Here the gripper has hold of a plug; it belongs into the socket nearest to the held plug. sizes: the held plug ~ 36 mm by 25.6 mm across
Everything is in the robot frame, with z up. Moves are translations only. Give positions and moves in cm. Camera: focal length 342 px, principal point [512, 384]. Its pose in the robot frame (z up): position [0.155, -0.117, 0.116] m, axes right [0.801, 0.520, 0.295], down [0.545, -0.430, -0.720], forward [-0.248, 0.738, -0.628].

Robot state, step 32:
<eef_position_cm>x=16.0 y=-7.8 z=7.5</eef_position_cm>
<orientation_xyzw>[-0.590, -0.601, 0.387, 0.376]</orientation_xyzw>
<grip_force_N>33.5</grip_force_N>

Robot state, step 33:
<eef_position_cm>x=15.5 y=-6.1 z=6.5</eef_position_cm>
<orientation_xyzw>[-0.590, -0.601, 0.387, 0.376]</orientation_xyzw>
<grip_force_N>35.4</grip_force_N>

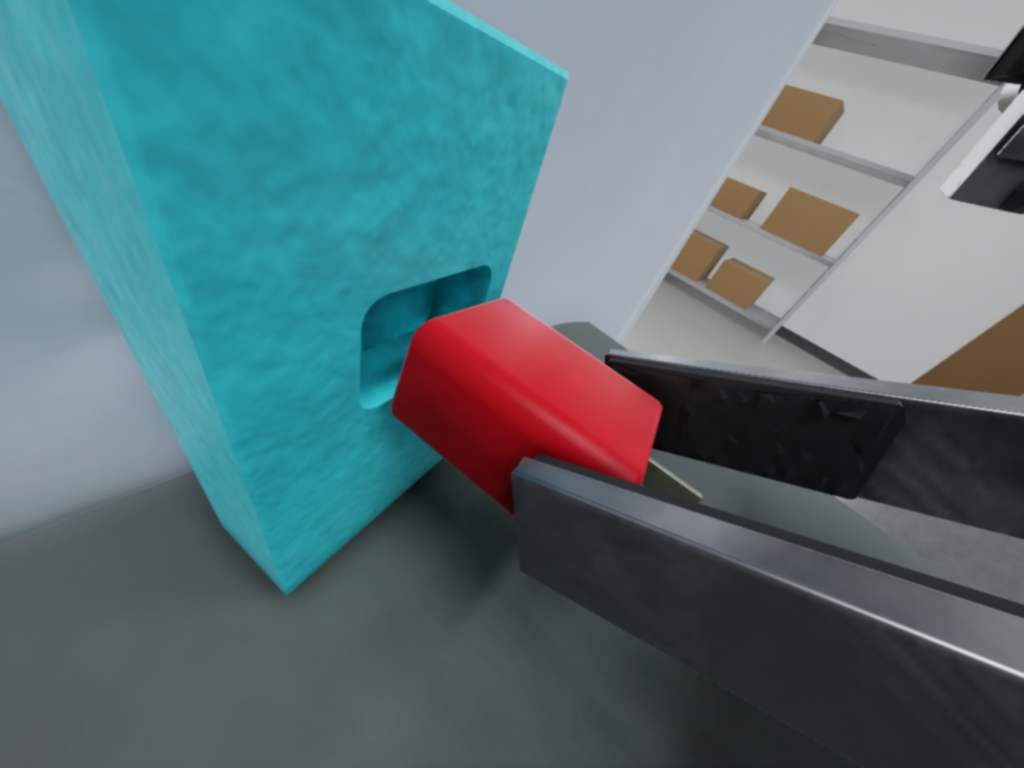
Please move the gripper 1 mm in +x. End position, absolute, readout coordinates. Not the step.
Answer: x=15.6 y=-6.1 z=6.5
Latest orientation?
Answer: [-0.590, -0.601, 0.387, 0.376]
